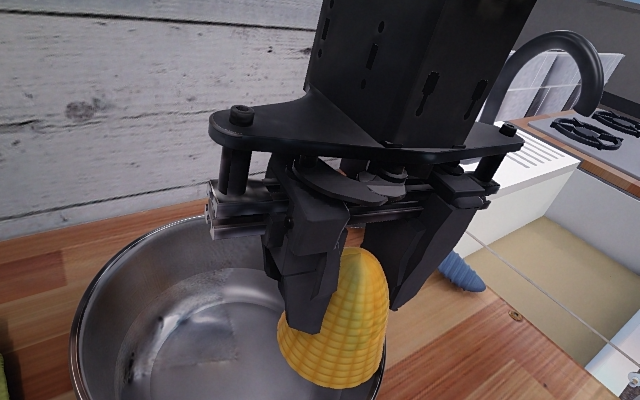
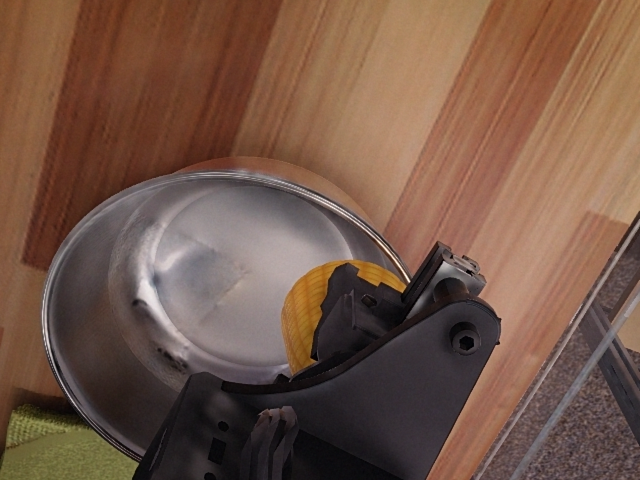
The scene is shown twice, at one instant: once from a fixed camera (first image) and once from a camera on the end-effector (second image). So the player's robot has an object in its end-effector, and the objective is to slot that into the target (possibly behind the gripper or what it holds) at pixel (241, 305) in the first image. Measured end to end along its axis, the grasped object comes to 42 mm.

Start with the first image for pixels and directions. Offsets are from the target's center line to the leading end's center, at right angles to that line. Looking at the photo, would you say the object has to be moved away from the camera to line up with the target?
Yes

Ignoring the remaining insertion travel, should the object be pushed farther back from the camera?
Yes.

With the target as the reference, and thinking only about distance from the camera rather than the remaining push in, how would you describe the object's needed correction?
Further from the camera

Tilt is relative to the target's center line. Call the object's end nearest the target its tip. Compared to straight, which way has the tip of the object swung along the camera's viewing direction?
Toward the camera

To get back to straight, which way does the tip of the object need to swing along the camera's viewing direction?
Away from the camera

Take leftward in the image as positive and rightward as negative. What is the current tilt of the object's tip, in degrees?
2°

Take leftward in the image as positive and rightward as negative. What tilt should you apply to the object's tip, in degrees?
-2°

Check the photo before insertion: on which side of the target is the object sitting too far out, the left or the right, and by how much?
The right, 36.0 mm

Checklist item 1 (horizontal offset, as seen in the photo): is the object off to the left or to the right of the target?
Right
